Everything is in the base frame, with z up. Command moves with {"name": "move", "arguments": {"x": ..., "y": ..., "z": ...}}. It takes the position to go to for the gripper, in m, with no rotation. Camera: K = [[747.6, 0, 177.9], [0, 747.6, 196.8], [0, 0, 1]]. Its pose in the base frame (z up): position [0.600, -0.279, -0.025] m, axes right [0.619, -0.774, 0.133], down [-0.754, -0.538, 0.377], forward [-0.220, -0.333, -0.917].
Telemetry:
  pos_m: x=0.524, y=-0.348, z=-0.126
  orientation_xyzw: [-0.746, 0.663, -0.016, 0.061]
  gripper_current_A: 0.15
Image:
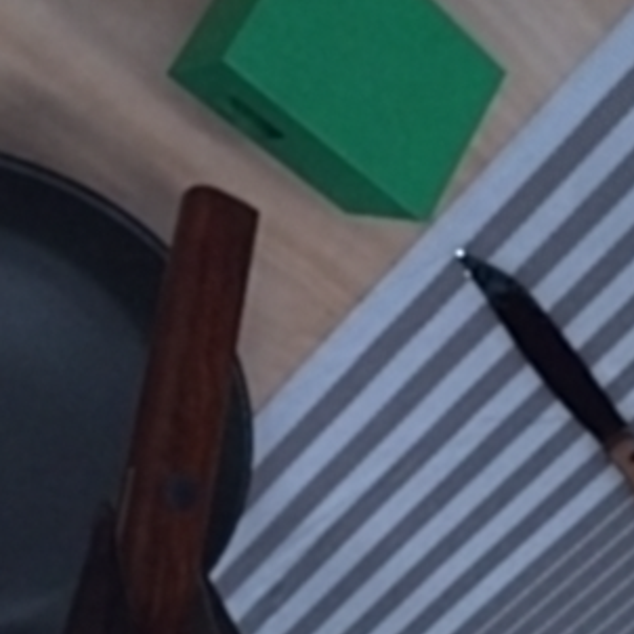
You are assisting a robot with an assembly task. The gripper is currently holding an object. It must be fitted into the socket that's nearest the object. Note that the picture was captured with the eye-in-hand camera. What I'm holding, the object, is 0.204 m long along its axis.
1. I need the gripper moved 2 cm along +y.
{"name": "move", "arguments": {"x": 0.524, "y": -0.328, "z": -0.126}}
